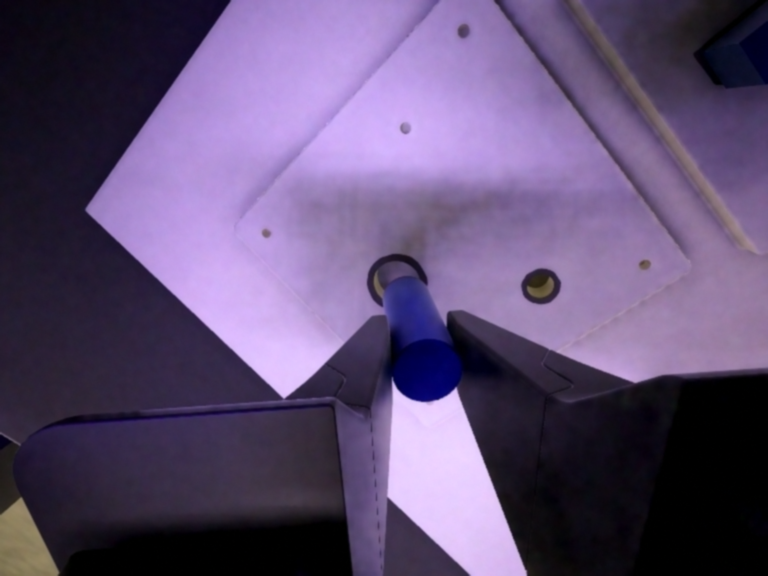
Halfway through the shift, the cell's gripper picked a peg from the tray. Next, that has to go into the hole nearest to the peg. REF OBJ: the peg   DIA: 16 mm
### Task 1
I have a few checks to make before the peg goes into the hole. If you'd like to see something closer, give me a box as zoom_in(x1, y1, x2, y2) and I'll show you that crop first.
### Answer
zoom_in(240, 210, 430, 400)
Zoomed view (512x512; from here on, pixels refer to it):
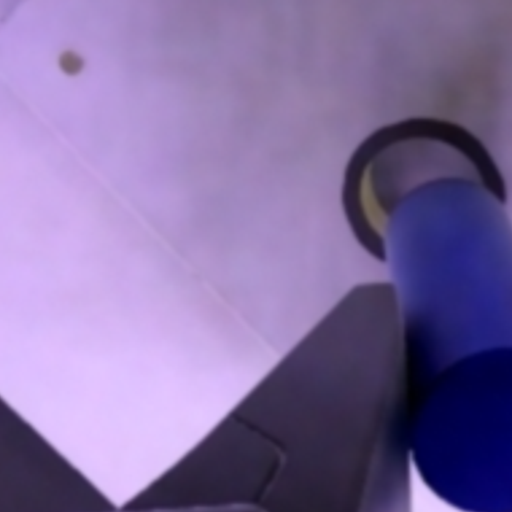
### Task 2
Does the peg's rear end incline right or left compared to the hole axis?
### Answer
right
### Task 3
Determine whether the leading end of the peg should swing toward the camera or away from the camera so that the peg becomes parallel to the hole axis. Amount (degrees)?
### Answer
toward, 7.6°
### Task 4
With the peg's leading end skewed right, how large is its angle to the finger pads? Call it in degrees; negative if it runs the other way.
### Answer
0.1
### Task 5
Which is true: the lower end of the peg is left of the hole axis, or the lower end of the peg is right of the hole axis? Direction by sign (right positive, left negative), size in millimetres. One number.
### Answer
5
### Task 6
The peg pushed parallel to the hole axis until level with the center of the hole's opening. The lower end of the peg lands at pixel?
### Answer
(456, 208)
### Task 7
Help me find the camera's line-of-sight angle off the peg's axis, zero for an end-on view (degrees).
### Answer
20.2°
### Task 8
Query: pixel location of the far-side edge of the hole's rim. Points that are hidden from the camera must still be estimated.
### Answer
(404, 254)
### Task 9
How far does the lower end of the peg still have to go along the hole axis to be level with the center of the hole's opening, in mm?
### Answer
10 mm
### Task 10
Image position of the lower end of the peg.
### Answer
(448, 238)
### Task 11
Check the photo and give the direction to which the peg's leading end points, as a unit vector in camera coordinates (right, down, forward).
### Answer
[-0.05, -0.31, 0.95]
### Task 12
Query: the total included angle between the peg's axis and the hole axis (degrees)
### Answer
12.9°
